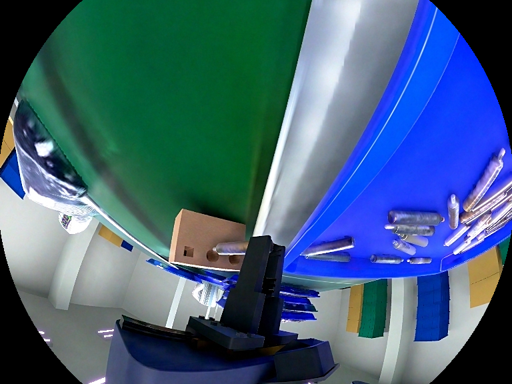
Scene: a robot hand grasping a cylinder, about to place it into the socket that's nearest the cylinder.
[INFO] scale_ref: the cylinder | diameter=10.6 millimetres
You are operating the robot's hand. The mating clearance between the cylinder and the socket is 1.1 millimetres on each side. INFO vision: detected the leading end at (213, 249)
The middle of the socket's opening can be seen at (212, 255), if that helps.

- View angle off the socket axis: 21°
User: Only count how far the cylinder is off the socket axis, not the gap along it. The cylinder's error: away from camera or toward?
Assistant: Away from the camera.
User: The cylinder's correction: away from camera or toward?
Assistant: Toward the camera.
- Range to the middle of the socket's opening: 17.4 cm
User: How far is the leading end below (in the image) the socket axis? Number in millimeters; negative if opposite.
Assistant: -6.0
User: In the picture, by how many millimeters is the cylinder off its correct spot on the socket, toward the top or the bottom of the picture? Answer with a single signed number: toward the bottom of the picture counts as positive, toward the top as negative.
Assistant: -6.0 mm
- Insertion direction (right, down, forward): [-0.57, 0.37, 0.74]
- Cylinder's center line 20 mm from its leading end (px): (227, 248)
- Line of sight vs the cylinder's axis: 37°
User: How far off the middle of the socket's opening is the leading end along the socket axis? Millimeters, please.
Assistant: Can't tell exactly from this far: probably 0 to 10 mm. A closer look would help.
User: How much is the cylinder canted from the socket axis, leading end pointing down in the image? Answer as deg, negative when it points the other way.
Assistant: -7
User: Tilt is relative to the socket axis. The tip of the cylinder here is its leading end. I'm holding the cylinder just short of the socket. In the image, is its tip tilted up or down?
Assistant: Up
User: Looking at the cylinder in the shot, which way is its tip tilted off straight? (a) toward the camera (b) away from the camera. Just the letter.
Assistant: a
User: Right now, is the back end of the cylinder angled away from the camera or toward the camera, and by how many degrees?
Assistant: Away from the camera, 14 degrees
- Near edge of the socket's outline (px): (206, 257)
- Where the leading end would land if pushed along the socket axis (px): (213, 249)
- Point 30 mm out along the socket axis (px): (226, 253)
